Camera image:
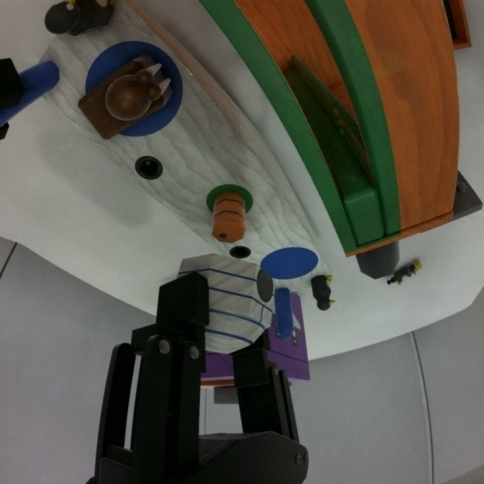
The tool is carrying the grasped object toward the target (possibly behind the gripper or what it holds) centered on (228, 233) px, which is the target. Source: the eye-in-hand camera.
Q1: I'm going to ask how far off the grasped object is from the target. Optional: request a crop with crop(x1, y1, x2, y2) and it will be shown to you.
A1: crop(160, 200, 370, 410)
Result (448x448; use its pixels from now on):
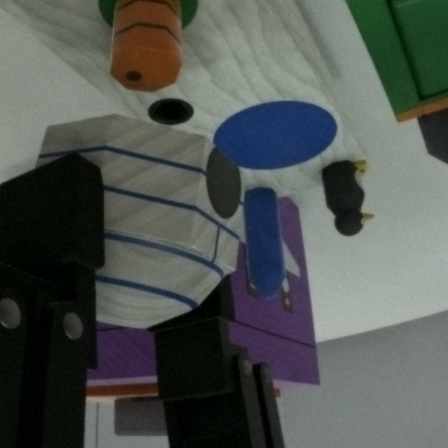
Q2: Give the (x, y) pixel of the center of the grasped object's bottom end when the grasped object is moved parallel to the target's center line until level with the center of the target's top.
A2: [143, 82]
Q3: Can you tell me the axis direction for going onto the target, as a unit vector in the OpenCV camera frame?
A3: [-0.02, -0.78, 0.62]
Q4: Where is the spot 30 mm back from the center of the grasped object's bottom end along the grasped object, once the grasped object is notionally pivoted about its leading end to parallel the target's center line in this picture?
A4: [139, 315]
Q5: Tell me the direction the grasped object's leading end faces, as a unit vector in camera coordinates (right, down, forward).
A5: [0.15, -0.84, 0.52]
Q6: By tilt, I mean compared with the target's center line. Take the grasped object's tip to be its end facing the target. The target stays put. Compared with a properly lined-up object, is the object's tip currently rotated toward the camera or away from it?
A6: The tip is rotated 7° toward the camera.
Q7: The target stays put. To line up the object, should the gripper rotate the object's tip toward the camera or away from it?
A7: Rotate the tip 7° away from the camera.
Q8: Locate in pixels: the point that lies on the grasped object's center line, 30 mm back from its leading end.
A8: [111, 316]
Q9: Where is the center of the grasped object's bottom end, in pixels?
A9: [141, 165]
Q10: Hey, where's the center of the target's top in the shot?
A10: [145, 71]
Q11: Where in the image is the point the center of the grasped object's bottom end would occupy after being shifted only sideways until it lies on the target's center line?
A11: [143, 156]
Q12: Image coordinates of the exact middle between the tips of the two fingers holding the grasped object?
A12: [126, 224]
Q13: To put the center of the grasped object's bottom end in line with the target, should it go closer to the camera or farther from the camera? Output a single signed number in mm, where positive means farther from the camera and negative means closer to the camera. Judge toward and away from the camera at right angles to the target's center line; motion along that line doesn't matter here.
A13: -3.5
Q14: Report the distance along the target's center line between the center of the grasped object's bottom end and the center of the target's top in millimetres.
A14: 21.1 mm
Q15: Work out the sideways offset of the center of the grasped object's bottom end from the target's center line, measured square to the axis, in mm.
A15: 3.5 mm
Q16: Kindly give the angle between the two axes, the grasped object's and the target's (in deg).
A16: 12°
